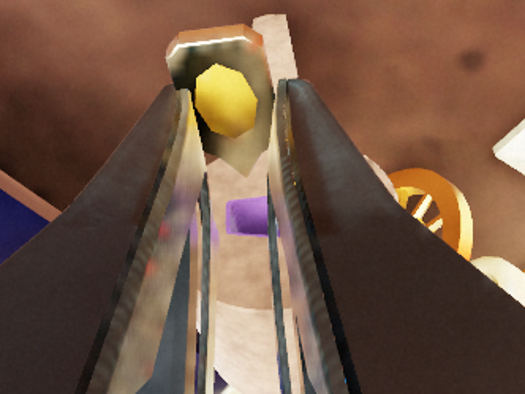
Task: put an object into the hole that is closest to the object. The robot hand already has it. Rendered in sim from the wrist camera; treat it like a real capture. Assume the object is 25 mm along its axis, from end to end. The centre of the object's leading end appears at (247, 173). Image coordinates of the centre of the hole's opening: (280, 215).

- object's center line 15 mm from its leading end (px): (227, 95)
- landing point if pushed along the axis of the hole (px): (272, 272)
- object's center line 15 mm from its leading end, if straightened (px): (227, 90)
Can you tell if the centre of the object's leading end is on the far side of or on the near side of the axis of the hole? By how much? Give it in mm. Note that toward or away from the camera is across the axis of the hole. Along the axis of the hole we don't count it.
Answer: 12.3 mm to the near side
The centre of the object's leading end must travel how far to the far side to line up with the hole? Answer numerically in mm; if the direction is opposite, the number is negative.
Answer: 12.3
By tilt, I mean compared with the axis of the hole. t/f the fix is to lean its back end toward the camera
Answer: false
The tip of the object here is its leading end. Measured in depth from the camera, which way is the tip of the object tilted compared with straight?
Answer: Away from the camera
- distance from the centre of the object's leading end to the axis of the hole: 12.8 mm
